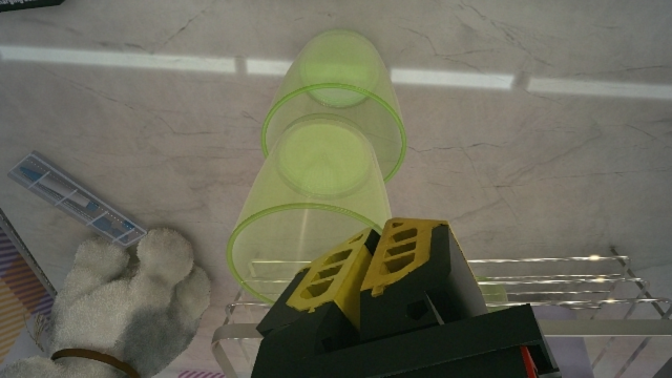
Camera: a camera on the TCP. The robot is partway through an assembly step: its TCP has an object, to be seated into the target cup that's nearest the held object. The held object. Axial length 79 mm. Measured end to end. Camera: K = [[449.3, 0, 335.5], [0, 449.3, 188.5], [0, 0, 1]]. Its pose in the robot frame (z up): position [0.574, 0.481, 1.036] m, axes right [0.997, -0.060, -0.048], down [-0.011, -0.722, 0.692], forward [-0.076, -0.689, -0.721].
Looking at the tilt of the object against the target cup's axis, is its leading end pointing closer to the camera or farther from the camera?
farther
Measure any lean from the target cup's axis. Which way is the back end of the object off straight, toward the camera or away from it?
Toward the camera, by 2°.
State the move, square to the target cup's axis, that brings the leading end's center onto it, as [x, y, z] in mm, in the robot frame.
[3.9, -3.9, 0.0]
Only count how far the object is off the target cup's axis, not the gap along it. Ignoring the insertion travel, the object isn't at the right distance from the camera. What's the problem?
It's too close to the camera.
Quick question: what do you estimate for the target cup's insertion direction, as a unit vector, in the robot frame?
[0.00, 0.00, -1.00]
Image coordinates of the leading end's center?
(325, 152)
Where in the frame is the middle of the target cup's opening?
(333, 148)
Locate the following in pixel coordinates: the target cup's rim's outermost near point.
(339, 88)
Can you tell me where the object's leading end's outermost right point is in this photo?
(373, 157)
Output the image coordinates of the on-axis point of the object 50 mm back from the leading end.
(318, 217)
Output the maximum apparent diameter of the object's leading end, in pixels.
97 px
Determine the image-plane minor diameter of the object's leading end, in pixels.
76 px
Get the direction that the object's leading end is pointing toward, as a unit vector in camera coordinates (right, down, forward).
[0.05, -0.67, 0.74]
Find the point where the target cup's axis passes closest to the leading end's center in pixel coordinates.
(332, 158)
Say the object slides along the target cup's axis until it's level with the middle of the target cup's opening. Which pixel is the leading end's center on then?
(326, 143)
